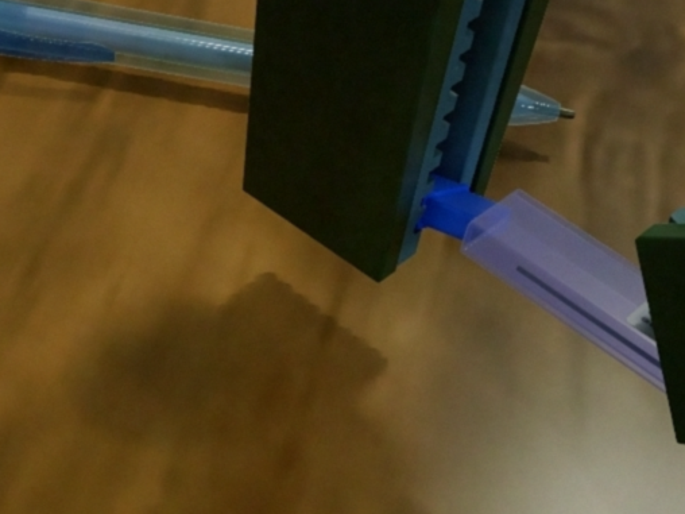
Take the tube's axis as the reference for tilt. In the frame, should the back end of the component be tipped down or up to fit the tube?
up
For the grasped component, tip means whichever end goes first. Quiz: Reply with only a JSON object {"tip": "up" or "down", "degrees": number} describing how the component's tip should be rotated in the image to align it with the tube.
{"tip": "down", "degrees": 11}
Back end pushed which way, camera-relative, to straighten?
Toward the camera.
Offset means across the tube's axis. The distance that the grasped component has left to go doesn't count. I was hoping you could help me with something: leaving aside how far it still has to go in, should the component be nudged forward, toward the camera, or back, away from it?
forward
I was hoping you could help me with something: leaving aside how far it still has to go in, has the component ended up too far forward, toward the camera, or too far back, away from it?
back
